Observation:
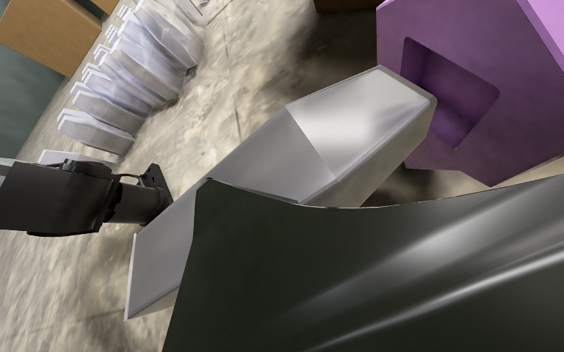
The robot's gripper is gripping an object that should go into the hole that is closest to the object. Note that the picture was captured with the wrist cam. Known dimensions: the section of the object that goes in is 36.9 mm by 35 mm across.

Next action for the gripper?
Tilt the object's tail end 4.4° toward the top of the picture, pivoting on its leading end. Shift the object 0.005 m toward the bottom of the picture. Then slide it straight in.
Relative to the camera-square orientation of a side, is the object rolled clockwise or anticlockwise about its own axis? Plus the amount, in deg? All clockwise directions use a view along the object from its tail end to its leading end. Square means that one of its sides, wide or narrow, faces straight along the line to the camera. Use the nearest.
Anticlockwise, 30.5°
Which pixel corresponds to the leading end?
[403, 102]
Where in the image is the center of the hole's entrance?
[431, 97]
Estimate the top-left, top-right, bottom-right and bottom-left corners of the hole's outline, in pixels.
[404, 34], [503, 91], [454, 151], [396, 100]
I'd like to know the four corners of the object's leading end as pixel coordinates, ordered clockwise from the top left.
[378, 62], [439, 98], [425, 140], [381, 105]
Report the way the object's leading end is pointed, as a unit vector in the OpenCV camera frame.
[0.78, -0.57, -0.27]
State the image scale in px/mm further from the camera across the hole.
1.5
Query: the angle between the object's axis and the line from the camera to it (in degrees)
65.9°
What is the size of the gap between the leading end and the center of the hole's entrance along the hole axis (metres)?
0.010 m
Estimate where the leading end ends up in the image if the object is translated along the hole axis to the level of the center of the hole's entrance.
[425, 88]
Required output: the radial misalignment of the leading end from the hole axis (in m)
0.005 m
